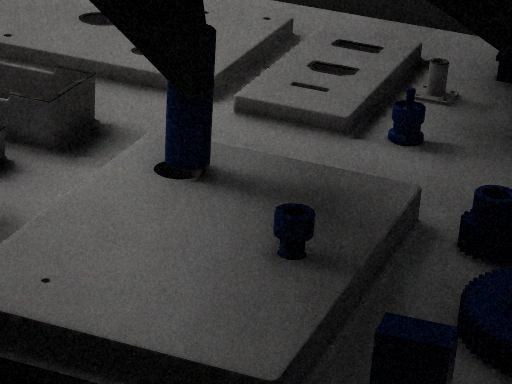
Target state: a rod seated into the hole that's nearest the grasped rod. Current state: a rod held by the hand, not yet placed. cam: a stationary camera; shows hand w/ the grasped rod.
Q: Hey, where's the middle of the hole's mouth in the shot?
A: [178, 169]
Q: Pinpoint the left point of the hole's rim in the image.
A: [153, 168]
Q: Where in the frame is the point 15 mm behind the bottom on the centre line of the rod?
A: [188, 122]
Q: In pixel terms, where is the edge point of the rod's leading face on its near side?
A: [186, 171]
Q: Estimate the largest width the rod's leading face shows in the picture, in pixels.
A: 46
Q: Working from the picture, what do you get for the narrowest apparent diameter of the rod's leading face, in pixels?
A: 18
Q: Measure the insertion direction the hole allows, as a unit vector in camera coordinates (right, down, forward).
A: [-0.07, 0.91, 0.40]
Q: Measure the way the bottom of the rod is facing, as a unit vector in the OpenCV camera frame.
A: [-0.06, 0.91, 0.41]
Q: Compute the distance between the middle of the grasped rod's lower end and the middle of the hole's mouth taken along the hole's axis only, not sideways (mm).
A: 2.7
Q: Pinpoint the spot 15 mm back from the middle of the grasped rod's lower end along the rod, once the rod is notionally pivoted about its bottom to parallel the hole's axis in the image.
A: [189, 122]
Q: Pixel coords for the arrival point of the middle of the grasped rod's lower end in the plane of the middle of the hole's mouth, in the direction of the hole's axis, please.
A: [186, 169]
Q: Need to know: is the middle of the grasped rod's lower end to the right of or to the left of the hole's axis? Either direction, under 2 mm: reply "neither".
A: right
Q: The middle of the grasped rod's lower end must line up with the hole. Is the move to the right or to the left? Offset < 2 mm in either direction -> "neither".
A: left
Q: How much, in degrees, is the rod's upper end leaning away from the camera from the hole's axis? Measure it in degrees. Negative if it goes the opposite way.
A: -1
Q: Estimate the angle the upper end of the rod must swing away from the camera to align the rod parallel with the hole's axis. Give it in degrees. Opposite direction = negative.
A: +1
